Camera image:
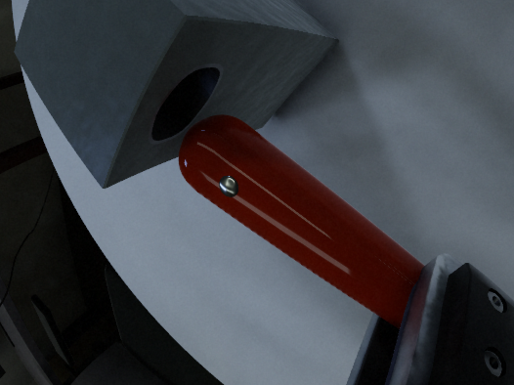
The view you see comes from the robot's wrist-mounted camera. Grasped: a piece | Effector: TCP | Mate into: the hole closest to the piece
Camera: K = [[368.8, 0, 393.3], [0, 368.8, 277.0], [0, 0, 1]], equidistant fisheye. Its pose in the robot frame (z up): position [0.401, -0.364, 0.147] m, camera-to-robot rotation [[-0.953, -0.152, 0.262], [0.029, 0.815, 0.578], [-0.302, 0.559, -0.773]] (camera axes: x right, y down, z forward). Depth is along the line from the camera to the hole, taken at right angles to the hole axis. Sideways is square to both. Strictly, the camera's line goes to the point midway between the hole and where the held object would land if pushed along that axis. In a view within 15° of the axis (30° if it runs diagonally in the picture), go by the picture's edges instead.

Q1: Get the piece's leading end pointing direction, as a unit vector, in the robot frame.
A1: [0.77, -0.63, 0.12]
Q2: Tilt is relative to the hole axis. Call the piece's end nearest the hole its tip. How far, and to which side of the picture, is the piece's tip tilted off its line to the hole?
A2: 11° to the left
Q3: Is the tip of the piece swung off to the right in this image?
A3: No.
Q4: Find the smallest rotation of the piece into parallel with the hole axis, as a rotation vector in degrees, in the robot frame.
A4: [5, 5, -8]
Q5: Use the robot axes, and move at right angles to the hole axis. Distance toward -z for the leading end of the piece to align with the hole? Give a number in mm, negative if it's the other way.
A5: -2.5
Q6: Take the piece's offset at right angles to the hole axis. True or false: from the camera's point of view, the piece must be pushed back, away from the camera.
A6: False
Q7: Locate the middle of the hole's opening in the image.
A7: (184, 104)
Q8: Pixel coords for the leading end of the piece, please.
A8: (189, 135)
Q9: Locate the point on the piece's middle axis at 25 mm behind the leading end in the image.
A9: (275, 197)
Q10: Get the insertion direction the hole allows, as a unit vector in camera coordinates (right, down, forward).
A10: [-0.66, -0.71, -0.25]
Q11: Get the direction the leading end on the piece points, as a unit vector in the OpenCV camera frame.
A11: [-0.78, -0.57, -0.26]
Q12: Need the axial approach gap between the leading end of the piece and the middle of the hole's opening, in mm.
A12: 3.1
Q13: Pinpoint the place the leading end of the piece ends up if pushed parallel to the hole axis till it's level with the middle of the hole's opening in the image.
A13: (181, 126)
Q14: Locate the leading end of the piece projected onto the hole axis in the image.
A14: (193, 114)
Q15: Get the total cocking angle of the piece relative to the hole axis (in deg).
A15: 11
